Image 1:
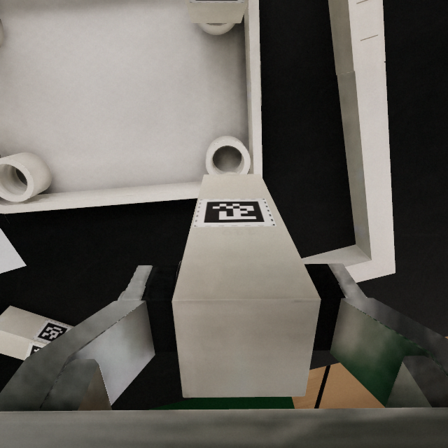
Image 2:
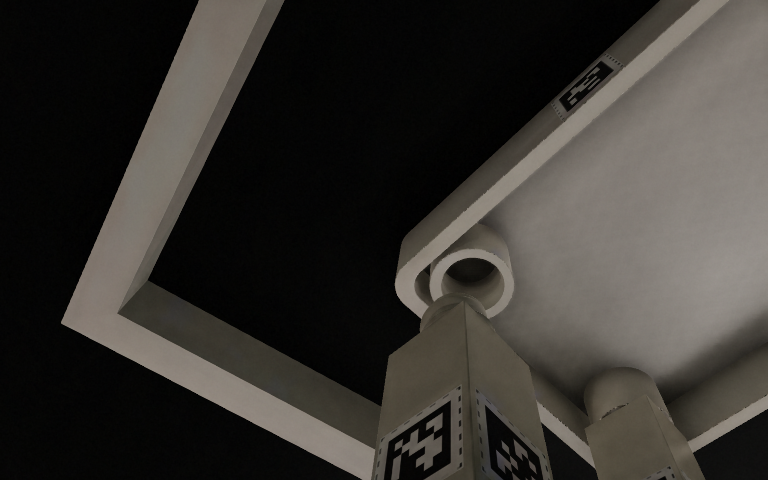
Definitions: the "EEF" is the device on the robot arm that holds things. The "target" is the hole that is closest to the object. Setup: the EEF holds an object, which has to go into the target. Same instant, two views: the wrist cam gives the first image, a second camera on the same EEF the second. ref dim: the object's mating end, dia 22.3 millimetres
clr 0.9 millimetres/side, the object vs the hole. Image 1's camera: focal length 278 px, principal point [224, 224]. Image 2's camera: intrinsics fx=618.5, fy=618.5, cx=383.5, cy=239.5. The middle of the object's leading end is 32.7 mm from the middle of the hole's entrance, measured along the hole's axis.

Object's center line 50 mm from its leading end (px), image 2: [460, 413]
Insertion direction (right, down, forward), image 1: [-0.03, -0.40, 0.92]

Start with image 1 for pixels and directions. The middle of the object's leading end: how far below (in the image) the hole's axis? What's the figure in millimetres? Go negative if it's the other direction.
8.9

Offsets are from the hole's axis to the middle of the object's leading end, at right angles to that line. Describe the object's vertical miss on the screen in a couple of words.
Too far down
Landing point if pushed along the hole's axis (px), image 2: [456, 271]
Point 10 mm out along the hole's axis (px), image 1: [228, 165]

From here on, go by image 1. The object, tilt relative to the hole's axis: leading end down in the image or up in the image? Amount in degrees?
Up, 1°
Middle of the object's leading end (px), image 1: [230, 187]
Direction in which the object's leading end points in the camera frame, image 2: [0.09, -0.40, 0.91]
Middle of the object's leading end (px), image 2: [456, 317]
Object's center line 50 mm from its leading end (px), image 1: [233, 218]
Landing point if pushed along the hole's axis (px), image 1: [228, 174]
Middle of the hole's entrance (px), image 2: [472, 286]
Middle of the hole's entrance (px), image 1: [227, 162]
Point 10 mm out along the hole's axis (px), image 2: [473, 299]

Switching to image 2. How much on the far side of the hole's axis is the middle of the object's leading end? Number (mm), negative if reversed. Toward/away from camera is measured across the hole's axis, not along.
-6.4
